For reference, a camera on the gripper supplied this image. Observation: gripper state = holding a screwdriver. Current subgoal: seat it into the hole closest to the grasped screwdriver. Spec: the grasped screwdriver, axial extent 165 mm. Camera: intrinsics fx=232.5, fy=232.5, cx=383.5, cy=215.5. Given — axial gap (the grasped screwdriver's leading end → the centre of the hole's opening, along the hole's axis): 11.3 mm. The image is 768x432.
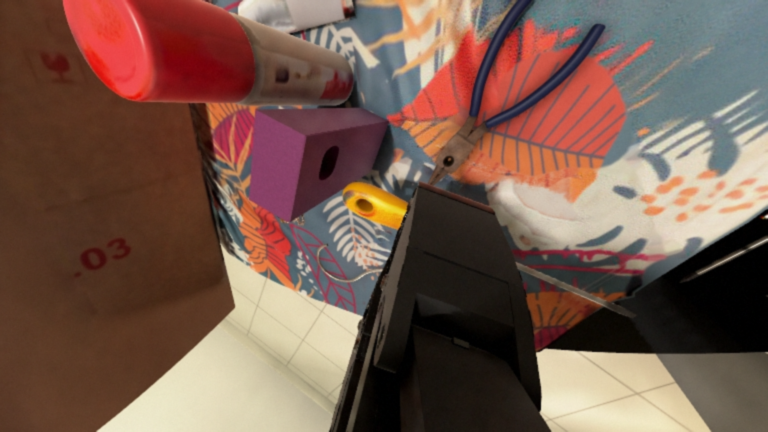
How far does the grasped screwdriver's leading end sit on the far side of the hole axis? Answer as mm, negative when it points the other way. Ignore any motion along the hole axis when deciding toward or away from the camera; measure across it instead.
9.5
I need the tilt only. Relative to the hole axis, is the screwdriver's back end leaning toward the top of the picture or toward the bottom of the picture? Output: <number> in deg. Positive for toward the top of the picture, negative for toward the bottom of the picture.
4.7
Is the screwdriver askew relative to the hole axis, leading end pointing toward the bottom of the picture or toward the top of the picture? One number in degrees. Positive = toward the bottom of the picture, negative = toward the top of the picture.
4.7
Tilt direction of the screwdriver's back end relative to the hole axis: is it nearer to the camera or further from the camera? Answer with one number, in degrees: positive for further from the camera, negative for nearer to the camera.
0.5
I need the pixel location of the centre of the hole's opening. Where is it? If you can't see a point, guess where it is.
(329, 163)
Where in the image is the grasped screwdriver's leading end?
(343, 190)
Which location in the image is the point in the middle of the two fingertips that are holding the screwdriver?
(420, 220)
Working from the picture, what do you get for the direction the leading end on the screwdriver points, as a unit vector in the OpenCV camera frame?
[-0.91, -0.40, 0.12]
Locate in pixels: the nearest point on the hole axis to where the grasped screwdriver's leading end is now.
(346, 172)
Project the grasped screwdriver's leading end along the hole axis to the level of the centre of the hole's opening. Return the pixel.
(327, 181)
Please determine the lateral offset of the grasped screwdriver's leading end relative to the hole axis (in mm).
13.6
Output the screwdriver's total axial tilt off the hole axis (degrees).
4.8
